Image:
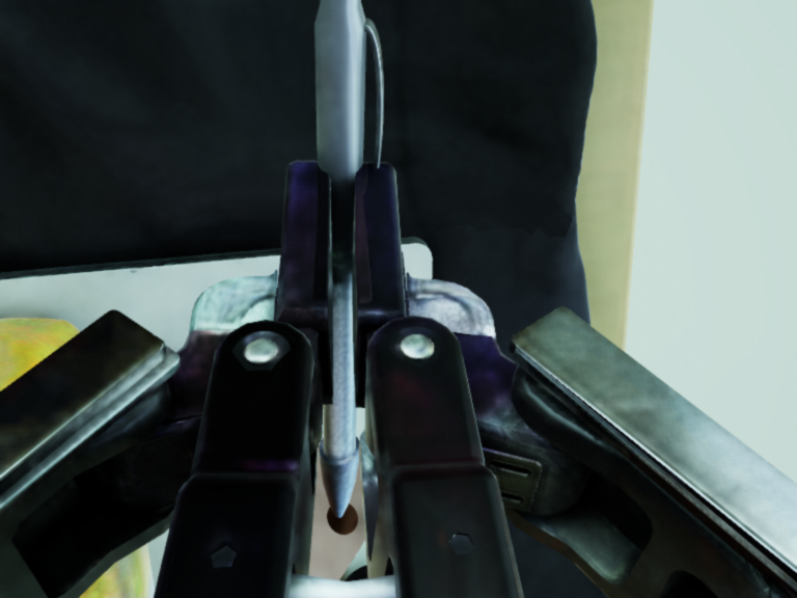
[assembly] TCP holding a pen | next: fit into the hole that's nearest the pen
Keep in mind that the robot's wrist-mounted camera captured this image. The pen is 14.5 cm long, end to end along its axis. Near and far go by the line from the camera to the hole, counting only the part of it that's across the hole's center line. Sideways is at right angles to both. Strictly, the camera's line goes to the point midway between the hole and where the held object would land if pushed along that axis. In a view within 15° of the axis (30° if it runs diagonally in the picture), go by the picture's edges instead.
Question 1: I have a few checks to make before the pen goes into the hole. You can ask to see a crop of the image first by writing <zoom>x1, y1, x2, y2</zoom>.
<zoom>300, 400, 470, 570</zoom>
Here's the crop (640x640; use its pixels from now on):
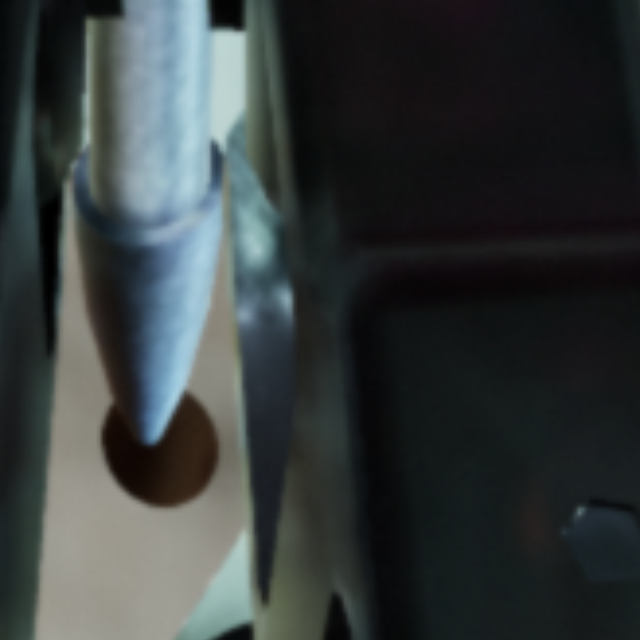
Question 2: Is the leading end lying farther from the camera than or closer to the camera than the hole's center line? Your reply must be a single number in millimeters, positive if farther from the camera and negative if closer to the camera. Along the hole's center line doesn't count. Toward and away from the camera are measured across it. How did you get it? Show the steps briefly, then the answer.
Leading end at (147, 432), hole at (160, 443)
Gap along the axis ≈ 1.9 mm
Pushed straight in, it lands at (136, 442)
Its miss has a component of 18.3 px closer to the camera
Scale that way ≈ 12.42 px/mm
Offset = 18.3 / 12.42 = 1.5 mm
Answer: -1.5
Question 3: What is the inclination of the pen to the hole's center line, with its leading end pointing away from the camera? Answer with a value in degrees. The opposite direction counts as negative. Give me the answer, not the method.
+12
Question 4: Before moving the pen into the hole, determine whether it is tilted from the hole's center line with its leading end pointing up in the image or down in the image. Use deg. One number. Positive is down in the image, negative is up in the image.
+23
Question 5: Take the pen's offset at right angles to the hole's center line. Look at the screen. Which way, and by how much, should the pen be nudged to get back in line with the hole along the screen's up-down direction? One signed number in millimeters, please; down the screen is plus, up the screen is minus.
+1.2 mm
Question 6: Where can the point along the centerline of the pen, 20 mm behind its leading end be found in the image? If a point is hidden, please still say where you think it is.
(148, 266)
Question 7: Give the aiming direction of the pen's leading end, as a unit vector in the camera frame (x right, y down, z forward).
[-0.05, 0.72, 0.69]
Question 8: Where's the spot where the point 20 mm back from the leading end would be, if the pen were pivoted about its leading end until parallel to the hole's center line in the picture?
(277, 319)
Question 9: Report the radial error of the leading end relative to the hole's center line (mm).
1.9
